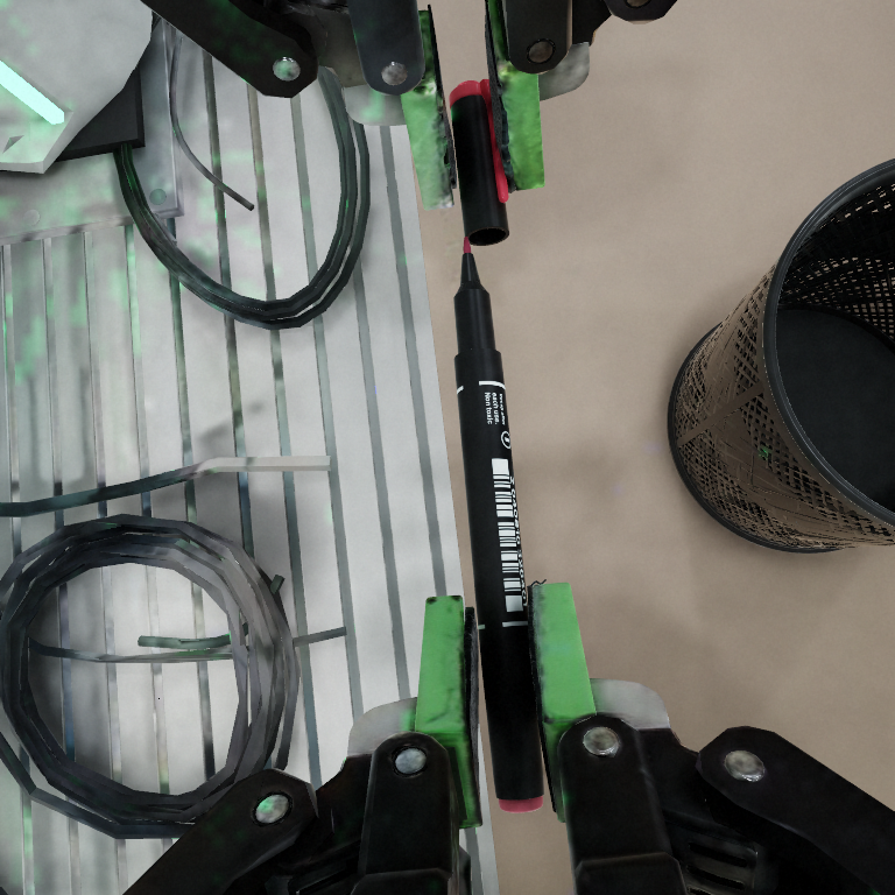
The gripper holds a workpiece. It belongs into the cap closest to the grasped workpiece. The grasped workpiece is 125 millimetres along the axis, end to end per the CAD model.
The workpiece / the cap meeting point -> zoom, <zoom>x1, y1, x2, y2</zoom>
<zoom>380, 170, 550, 340</zoom>
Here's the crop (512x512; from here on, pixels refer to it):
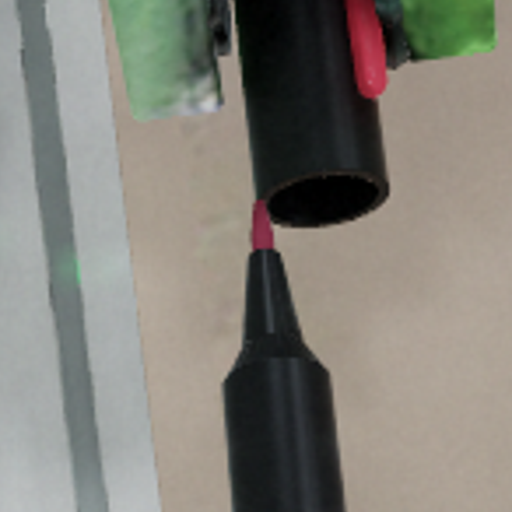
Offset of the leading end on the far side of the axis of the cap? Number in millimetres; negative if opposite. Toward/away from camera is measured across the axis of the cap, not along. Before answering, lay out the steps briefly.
Leading end at (258, 200), cap at (323, 200)
Gap along the axis ≈ 0.3 mm
Pushed straight in, it lands at (258, 196)
Its miss has a component of 12.9 px towards the camera
Scale that way ≈ 5.25 px/mm
Offset = 12.9 / 5.25 = 2.5 mm
=> -2.5
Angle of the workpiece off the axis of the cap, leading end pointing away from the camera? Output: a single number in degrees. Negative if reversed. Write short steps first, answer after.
Leading end at (258, 200)
20 mm back along its center line: (281, 431)
If it were straight, that would be at (288, 443)
The difference has a component of 10.8 px towards the camera
At about 4.07 px/mm, that's 10.8 / 4.07 = 2.7 mm
Its rear end leans asin(2.7 / 20) = 8° that way, so its leading end points away from the camera
=> 8
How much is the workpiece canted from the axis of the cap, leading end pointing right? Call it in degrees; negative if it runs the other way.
1
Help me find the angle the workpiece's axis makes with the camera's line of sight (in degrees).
59°
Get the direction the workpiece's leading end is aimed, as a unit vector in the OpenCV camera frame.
[-0.08, -0.96, 0.27]
